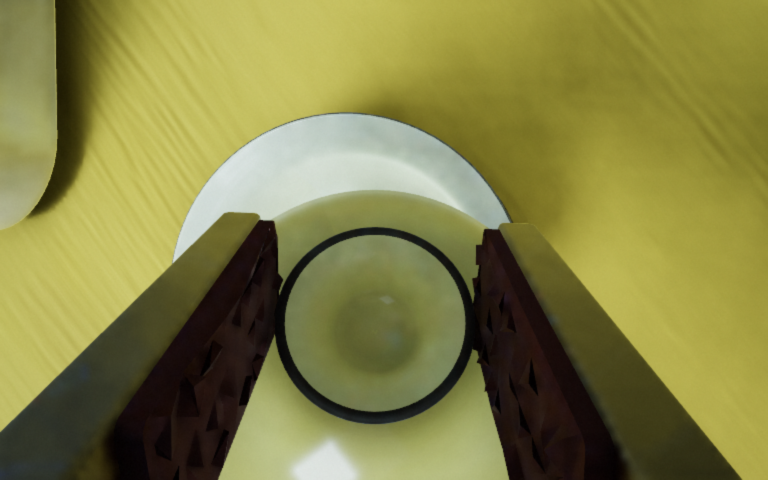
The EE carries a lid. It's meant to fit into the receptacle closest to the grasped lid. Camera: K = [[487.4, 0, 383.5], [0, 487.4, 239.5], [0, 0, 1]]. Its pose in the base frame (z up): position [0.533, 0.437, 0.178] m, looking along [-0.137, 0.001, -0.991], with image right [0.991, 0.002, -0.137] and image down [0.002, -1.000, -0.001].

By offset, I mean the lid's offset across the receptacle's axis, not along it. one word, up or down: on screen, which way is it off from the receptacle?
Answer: down
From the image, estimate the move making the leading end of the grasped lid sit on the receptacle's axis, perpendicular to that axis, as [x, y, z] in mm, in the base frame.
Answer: [-12.5, 9.8, 0.0]
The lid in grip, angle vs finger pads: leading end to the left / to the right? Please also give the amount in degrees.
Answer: left, 0.5°
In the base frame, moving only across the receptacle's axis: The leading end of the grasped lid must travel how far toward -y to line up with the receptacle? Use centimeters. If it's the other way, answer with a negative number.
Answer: -1.0
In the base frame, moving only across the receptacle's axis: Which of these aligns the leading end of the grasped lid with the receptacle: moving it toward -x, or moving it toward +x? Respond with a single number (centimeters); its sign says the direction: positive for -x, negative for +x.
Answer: 1.2
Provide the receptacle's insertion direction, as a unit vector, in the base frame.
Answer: [0.00, 0.00, -1.00]
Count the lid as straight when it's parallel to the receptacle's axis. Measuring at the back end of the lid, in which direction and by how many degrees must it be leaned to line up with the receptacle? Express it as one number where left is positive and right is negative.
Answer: +8.4°
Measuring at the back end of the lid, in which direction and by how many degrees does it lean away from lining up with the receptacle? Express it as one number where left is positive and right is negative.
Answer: -8.4°
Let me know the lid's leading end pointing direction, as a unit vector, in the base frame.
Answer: [-0.15, -0.41, -0.90]
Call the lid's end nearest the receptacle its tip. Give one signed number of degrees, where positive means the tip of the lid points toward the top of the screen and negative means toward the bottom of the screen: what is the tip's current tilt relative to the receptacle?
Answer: -24.2
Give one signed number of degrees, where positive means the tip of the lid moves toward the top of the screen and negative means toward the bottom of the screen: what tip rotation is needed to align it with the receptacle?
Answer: 24.2
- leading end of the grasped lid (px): (374, 358)
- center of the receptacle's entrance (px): (339, 294)
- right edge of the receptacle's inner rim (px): (520, 297)
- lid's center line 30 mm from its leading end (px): (375, 318)
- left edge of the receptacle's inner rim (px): (175, 292)
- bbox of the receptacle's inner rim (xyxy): [176, 119, 517, 468]
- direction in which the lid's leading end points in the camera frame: [-0.02, 0.41, 0.91]
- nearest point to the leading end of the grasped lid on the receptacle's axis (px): (312, 307)
